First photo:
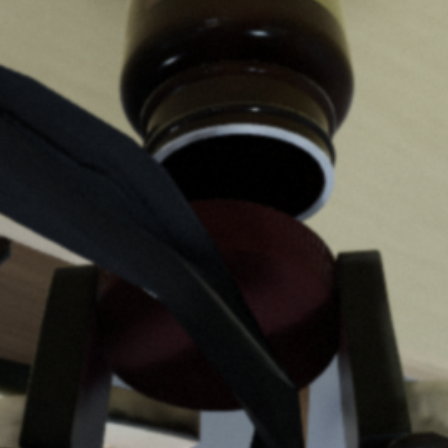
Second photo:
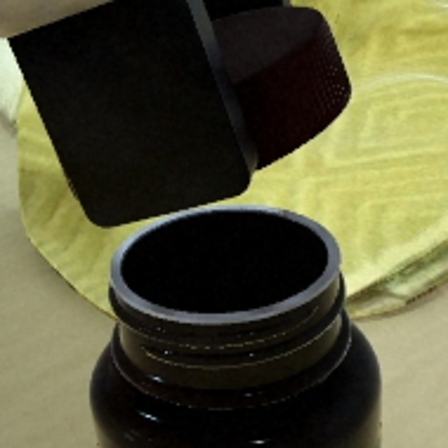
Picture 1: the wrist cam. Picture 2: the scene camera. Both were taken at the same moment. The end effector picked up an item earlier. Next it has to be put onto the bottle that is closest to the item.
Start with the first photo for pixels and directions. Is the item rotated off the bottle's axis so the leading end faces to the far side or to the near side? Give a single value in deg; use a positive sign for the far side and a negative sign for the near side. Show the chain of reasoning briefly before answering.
If it were straight, the item would be seen about 62° from end-on
It's seen about 46° from end-on
Its rear end leans 62 - 46 = 16° to the near side, so its leading end points to the far side
Answer: 16

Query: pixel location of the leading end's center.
[218, 292]

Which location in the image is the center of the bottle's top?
[239, 187]

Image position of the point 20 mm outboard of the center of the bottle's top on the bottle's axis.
[240, 283]

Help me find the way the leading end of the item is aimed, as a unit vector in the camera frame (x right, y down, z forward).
[0.06, -0.49, 0.87]

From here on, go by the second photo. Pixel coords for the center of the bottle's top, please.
[224, 256]

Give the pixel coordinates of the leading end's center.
[209, 135]

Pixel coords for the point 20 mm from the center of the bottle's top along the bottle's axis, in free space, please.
[214, 135]

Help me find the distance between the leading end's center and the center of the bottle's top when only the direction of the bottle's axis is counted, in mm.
21.5

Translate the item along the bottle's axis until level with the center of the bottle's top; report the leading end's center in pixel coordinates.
[220, 269]

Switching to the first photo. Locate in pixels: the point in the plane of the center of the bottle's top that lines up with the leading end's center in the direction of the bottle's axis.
[218, 188]
